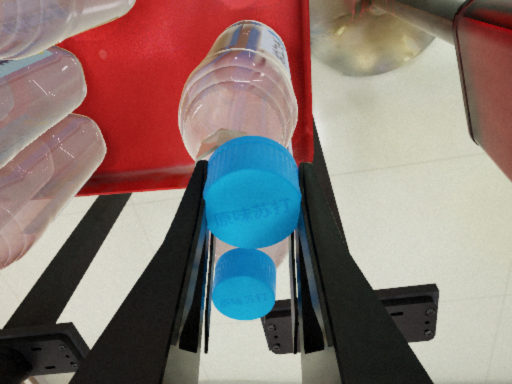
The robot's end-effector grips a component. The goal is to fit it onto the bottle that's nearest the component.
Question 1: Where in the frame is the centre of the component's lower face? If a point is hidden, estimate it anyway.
(251, 177)
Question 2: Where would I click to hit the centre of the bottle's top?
(225, 175)
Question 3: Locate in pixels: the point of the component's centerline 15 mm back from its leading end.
(252, 204)
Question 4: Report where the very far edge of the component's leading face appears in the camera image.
(244, 214)
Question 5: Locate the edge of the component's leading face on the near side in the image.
(259, 135)
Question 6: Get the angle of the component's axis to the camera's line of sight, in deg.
32.3 deg
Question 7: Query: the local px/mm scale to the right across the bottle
2.6
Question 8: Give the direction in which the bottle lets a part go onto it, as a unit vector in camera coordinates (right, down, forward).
[0.03, -0.53, 0.85]
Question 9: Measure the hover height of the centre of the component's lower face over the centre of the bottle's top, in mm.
15 mm
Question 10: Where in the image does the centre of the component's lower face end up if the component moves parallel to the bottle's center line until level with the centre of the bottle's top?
(253, 157)
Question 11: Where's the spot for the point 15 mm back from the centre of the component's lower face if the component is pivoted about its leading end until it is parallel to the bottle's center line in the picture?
(249, 202)
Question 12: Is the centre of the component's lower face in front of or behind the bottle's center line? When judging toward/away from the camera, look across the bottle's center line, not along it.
In front
